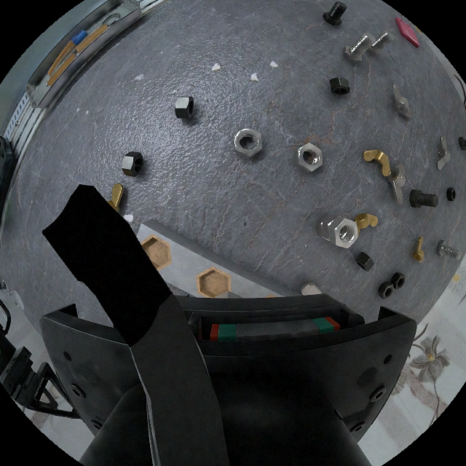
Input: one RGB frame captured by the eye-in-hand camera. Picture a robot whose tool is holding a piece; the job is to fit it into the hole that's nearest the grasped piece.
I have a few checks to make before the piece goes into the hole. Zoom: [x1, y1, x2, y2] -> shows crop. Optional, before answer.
[150, 220, 260, 330]
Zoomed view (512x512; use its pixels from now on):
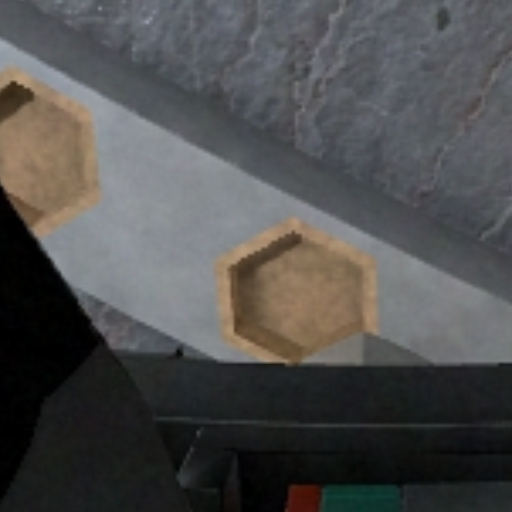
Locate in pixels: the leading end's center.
(366, 401)
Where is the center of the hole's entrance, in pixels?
(296, 301)
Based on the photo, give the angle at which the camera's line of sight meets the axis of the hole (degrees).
28 degrees
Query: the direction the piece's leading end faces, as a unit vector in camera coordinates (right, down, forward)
[-0.01, -0.18, 0.98]
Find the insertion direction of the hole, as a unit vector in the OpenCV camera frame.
[-0.01, -0.21, 0.98]
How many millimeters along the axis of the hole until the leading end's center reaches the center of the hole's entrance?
30 mm
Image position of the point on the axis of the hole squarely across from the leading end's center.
(280, 389)
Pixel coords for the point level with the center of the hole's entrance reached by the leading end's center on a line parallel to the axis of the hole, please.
(368, 311)
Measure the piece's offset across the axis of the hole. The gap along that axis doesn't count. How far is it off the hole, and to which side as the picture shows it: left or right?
14 mm to the right
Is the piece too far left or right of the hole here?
right
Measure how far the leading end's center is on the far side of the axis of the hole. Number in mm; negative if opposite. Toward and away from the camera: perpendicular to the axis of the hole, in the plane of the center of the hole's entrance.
+1
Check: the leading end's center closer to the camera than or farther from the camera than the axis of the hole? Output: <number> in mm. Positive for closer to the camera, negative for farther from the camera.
-1
